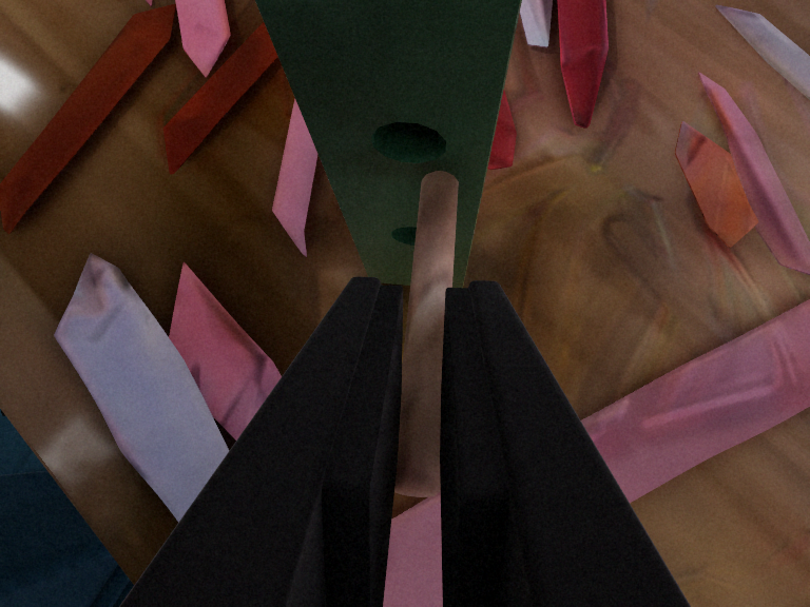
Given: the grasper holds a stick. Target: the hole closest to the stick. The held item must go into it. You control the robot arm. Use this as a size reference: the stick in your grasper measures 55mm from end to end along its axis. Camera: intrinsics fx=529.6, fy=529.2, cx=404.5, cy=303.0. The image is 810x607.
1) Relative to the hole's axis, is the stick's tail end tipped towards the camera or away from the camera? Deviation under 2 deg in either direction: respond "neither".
Towards
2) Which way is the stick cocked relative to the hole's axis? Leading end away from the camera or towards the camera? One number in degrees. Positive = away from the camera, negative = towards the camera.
15.5
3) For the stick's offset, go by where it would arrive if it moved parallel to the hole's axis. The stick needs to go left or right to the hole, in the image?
Left
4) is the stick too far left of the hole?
no
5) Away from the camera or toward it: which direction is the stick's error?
Away from the camera.
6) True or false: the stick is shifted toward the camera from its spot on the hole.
False
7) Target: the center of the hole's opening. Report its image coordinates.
[408, 144]
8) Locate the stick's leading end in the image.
[440, 181]
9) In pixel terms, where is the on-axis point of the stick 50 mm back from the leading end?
[417, 456]
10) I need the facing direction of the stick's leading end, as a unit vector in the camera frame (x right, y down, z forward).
[0.09, -0.87, 0.49]
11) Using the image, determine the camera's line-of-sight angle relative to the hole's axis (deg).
59.8 deg
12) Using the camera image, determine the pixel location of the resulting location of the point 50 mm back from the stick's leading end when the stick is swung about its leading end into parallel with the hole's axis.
[412, 463]
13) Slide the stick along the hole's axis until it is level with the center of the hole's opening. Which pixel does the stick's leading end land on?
[441, 169]
